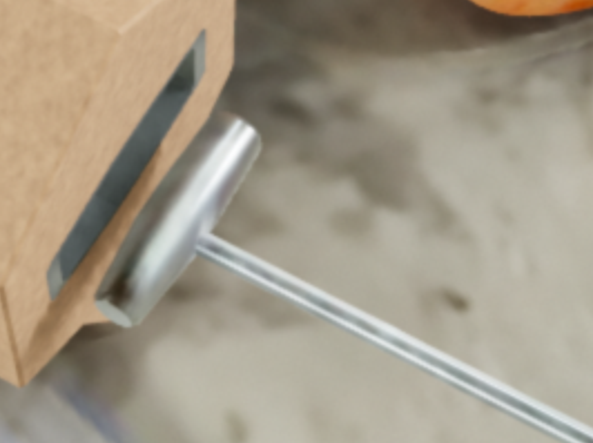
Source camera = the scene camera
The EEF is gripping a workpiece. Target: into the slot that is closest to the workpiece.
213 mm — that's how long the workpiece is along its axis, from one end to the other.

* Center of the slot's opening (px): (129, 165)
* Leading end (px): (146, 202)
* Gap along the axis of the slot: 4.5 mm
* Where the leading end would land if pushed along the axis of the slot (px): (122, 190)
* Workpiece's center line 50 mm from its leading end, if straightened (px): (432, 348)
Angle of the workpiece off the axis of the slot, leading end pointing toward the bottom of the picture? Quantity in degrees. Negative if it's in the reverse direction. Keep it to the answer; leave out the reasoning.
0.0
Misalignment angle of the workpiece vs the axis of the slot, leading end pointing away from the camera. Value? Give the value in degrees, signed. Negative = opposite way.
0.6
